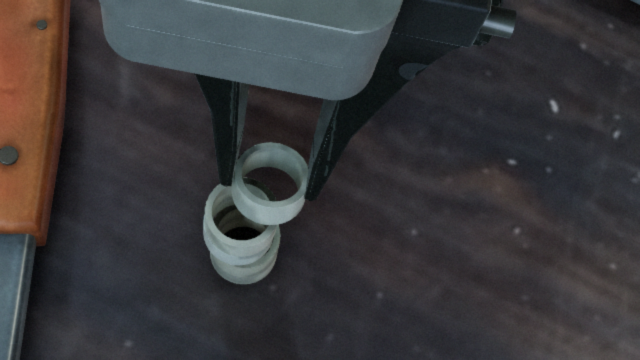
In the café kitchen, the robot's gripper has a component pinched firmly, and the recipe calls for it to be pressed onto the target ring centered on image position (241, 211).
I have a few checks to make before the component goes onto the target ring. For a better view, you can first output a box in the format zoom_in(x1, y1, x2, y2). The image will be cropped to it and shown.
zoom_in(180, 90, 390, 300)
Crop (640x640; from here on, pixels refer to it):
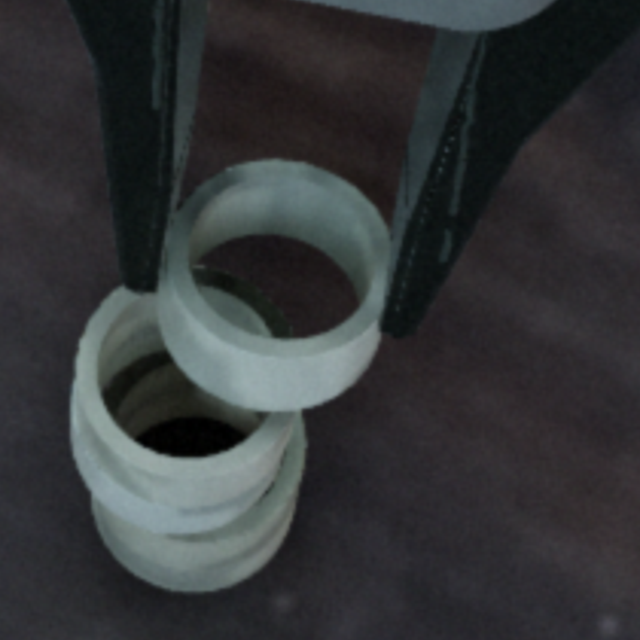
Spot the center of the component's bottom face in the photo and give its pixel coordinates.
(270, 312)
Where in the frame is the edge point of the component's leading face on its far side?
(282, 216)
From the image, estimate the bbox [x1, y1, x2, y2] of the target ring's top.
[75, 264, 301, 479]
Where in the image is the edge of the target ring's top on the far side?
(204, 265)
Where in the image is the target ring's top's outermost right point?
(301, 386)
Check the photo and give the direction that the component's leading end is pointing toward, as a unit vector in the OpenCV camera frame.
[-0.14, 0.50, 0.86]
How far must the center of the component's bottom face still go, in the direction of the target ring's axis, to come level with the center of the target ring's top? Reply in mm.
2.6 mm
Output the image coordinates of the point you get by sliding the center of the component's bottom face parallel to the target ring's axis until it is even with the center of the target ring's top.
(268, 321)
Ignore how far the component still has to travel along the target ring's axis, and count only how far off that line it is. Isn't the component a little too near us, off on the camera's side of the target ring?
No
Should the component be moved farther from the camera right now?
No
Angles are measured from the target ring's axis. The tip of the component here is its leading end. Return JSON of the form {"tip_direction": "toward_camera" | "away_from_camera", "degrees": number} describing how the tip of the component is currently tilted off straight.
{"tip_direction": "toward_camera", "degrees": 10}
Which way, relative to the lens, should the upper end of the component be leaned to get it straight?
Toward the lens
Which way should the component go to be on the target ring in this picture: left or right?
left
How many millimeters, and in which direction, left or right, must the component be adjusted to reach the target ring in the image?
6.7 mm, left
